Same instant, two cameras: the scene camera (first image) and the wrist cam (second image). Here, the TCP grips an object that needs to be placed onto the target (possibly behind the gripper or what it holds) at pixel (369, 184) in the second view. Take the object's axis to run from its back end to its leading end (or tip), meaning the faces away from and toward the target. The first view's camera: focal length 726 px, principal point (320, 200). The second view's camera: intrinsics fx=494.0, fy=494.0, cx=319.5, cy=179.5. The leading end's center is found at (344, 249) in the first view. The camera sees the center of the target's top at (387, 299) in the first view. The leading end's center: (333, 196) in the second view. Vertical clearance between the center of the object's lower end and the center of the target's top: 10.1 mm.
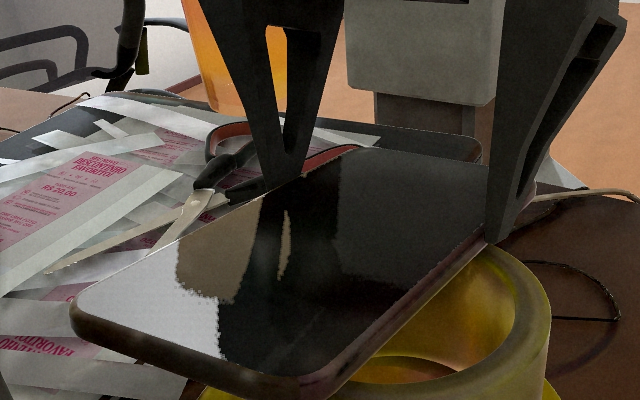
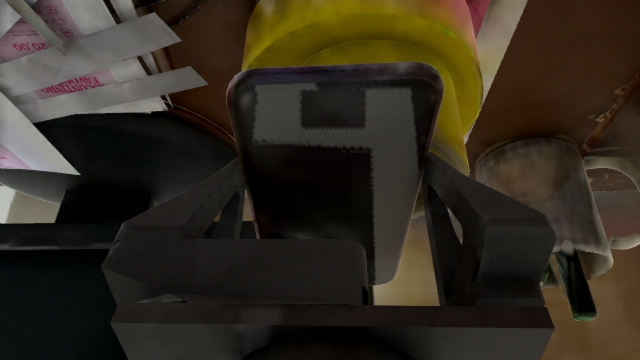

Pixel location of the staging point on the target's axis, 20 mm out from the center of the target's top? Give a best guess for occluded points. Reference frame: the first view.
(385, 243)
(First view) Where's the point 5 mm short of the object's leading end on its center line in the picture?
(344, 234)
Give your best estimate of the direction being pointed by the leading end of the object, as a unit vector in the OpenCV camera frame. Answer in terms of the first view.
[0.00, 0.93, 0.37]
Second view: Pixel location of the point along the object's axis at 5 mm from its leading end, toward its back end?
(333, 205)
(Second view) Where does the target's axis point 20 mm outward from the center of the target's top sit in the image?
(370, 221)
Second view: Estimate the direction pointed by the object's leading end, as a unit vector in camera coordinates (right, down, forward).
[0.02, -0.78, 0.62]
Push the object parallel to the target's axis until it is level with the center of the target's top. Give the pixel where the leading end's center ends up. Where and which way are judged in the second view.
(333, 178)
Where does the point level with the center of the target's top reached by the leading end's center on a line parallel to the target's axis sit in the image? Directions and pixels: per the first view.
(346, 276)
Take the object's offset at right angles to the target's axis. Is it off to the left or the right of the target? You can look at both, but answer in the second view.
left
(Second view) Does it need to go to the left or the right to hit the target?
right
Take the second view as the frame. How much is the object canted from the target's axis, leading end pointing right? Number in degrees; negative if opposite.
-1
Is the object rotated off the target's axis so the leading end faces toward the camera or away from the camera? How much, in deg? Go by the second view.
Away, 7°
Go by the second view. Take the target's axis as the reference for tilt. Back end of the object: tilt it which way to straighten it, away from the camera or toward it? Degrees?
Away from the camera, 7°
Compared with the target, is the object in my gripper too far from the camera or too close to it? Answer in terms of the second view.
It's too close to the camera.
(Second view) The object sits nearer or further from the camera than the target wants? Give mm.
Nearer, 6.0 mm.
